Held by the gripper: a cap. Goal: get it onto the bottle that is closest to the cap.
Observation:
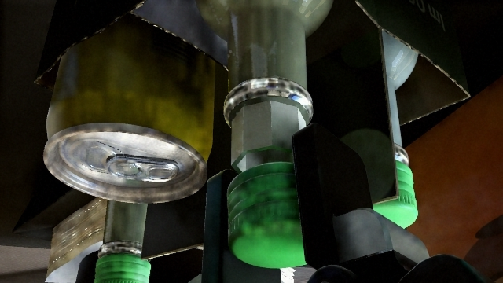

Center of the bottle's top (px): (270, 165)
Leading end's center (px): (277, 187)
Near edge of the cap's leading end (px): (276, 158)
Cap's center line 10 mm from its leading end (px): (279, 221)
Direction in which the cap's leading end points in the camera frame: [-0.02, -0.79, 0.61]
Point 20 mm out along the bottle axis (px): (272, 236)
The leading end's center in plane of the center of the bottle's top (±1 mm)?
No
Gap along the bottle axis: 0.72 cm
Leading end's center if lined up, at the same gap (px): (271, 190)
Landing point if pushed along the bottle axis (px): (276, 162)
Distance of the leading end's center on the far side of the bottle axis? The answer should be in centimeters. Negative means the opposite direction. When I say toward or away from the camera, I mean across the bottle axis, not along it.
-0.15
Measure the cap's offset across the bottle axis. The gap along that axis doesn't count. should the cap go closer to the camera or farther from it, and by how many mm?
farther from the camera, 1.5 mm
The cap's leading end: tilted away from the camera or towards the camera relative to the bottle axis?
Away
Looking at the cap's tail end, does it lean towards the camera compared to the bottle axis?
Yes
